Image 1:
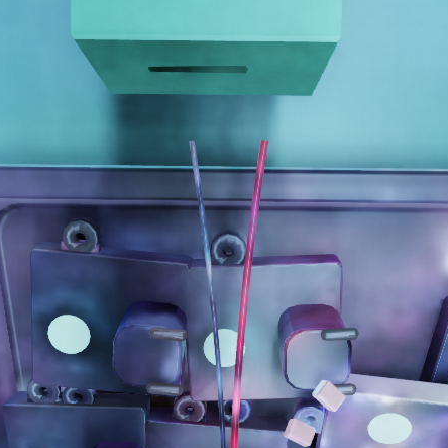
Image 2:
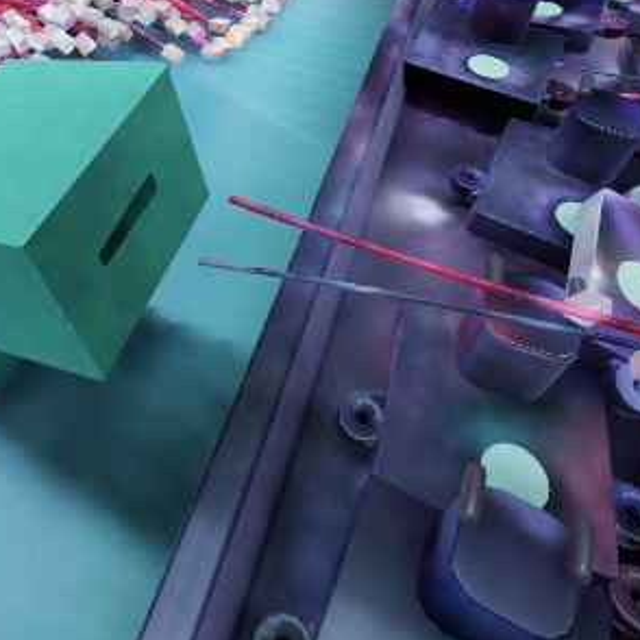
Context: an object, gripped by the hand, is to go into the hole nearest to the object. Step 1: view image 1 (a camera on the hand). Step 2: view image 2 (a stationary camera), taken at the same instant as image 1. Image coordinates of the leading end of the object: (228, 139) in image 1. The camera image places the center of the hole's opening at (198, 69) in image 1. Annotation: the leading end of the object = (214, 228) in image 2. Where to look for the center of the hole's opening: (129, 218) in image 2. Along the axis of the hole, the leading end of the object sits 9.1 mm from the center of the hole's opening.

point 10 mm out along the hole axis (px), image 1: (197, 137)
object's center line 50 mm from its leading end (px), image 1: (226, 432)
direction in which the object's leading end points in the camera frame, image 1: [0.00, -0.97, -0.25]
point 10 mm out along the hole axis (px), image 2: (196, 228)
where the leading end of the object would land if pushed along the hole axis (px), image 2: (156, 219)
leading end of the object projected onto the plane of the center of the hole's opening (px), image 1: (229, 79)
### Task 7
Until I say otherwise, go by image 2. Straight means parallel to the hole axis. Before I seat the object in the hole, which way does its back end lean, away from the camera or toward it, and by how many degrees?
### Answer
Away from the camera, by 8 degrees.
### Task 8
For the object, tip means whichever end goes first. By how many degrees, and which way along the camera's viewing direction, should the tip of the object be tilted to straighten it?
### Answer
8° away from the camera
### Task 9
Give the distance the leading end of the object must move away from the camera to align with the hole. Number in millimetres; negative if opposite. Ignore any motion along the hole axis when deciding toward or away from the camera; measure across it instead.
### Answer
-6.9
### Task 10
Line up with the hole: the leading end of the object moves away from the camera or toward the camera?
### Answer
toward
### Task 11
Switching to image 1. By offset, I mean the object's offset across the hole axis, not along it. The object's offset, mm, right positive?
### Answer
4.8 mm
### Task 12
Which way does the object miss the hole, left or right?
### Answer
right
